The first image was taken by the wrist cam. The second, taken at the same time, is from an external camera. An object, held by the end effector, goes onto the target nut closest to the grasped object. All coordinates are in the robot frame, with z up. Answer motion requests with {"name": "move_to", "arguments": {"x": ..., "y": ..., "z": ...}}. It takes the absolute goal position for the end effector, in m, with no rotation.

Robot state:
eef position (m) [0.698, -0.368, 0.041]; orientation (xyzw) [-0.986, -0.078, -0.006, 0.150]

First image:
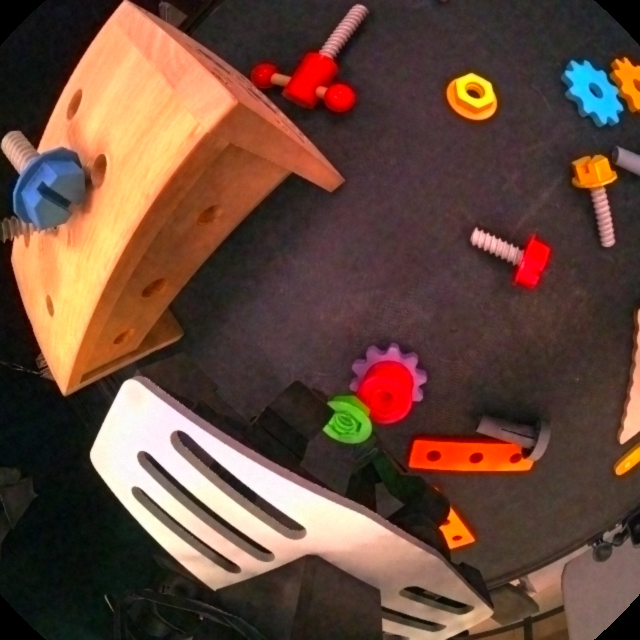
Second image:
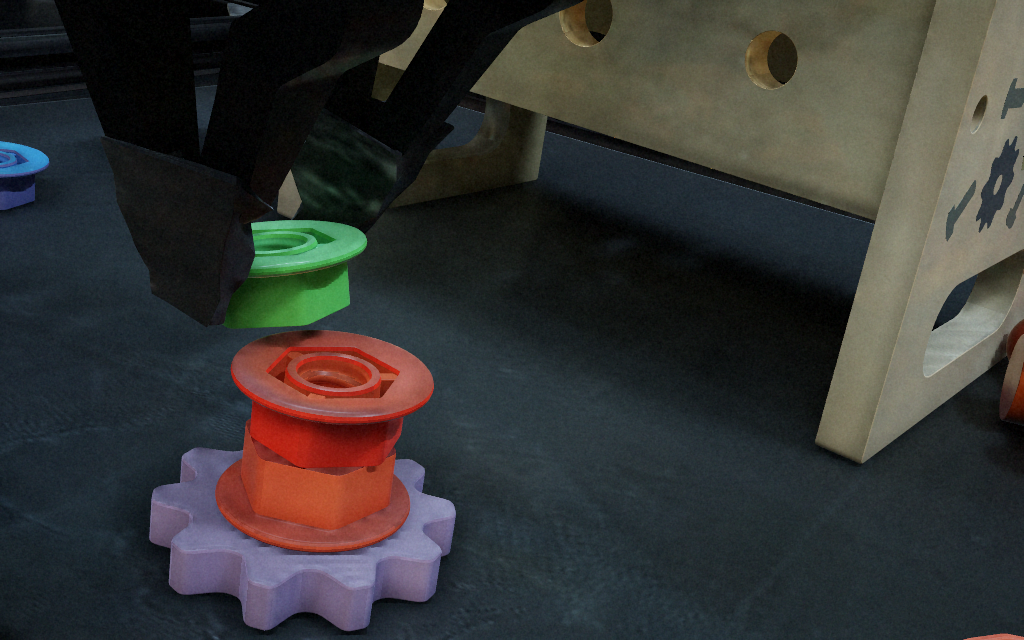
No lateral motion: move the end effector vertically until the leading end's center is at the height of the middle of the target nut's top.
{"name": "move_to", "arguments": {"x": 0.698, "y": -0.368, "z": 0.038}}
